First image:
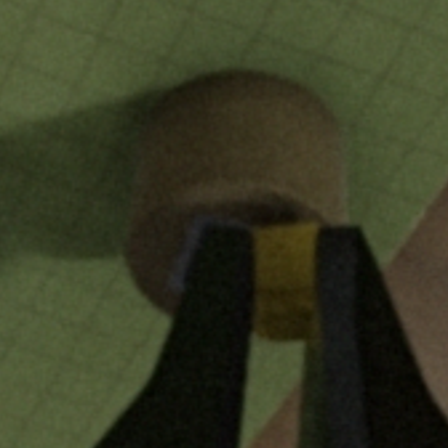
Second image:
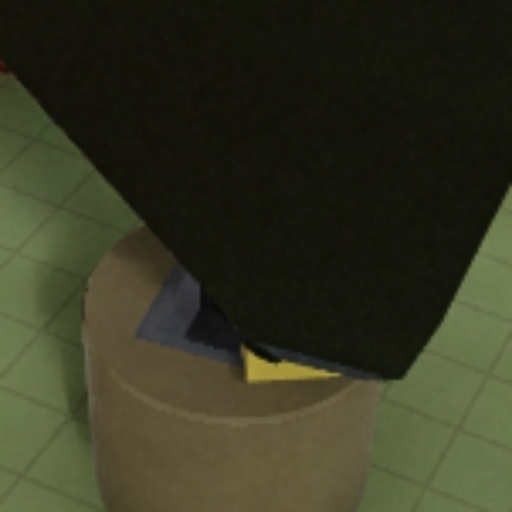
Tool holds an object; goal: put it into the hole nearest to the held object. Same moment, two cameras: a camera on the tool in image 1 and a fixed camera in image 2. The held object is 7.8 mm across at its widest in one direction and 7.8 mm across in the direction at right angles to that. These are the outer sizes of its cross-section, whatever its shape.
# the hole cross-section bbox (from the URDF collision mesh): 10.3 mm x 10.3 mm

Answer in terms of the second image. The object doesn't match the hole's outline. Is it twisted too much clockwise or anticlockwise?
anticlockwise
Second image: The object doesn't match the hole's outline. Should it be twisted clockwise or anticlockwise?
clockwise
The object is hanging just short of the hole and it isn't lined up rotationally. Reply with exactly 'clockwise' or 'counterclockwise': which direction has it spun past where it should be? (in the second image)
counterclockwise
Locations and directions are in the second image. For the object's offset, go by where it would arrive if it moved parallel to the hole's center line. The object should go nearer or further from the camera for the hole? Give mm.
Further, 5.9 mm.
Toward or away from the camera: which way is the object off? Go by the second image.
Toward the camera
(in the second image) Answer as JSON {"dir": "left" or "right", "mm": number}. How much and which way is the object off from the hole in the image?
{"dir": "right", "mm": 4.4}
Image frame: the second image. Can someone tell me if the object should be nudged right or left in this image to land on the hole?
It should be nudged left.
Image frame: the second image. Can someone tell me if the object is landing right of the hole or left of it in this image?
It's landing right of it.
